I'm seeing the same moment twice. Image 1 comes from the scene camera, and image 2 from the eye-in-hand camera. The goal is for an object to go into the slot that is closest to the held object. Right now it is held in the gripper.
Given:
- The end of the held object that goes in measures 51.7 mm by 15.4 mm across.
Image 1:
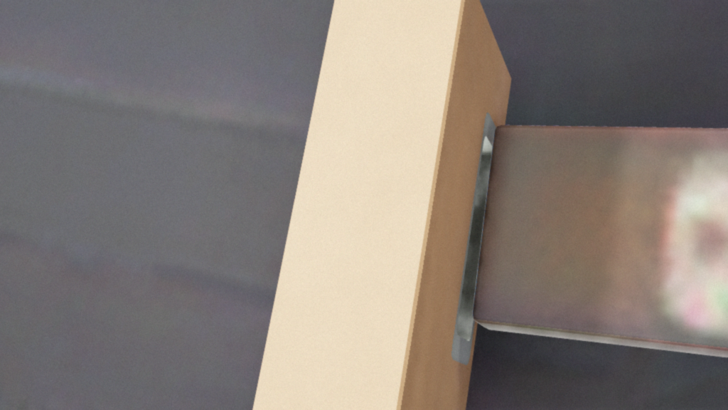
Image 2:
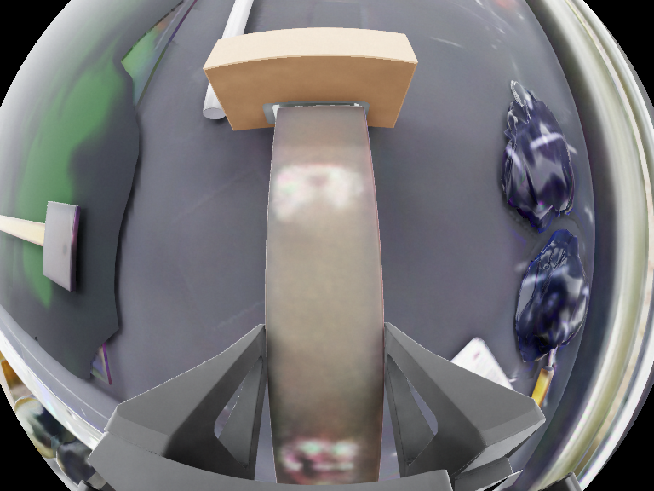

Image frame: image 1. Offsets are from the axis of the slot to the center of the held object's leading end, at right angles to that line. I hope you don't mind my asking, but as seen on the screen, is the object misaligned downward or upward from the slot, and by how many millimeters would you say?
Upward, 3.5 mm

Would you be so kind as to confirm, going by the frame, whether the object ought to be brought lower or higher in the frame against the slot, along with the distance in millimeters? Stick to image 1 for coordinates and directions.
Lower, 3.5 mm
